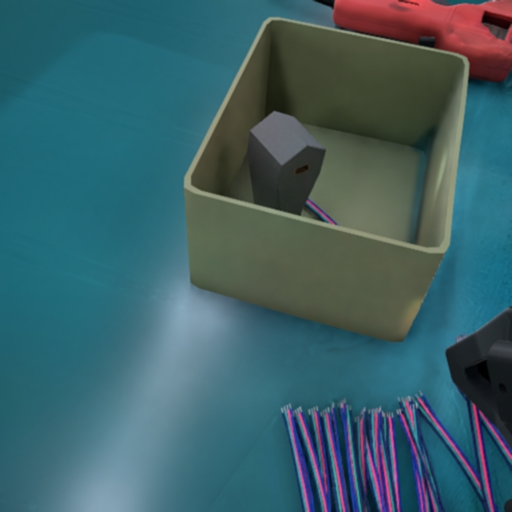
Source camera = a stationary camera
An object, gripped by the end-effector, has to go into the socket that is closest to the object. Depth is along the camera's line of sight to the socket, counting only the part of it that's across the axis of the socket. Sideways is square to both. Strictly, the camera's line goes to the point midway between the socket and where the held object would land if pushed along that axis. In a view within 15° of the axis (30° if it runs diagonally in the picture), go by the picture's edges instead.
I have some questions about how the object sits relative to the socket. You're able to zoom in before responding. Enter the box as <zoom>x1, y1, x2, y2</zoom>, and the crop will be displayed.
<zoom>202, 80, 512, 390</zoom>
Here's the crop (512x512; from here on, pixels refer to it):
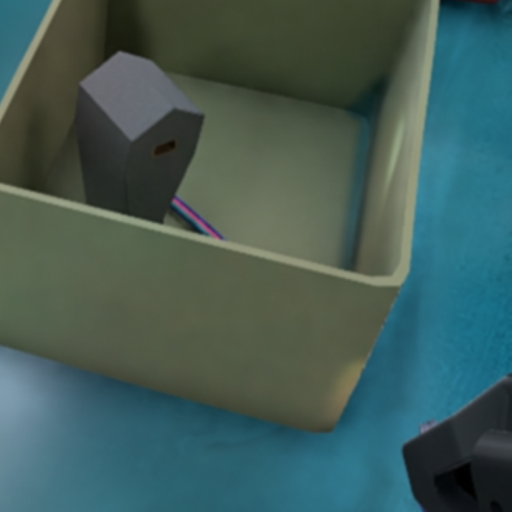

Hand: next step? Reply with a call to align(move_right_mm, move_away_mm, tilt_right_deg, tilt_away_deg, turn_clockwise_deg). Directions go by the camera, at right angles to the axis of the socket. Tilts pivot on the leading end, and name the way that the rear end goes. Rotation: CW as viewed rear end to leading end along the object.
align(-1.7, 2.2, 32, -33, 0)
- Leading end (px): [427, 421]
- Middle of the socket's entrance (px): [164, 148]
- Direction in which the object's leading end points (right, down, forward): [-0.20, -0.97, -0.12]

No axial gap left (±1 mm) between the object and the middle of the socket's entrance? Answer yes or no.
No
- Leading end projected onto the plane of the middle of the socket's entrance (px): [166, 141]
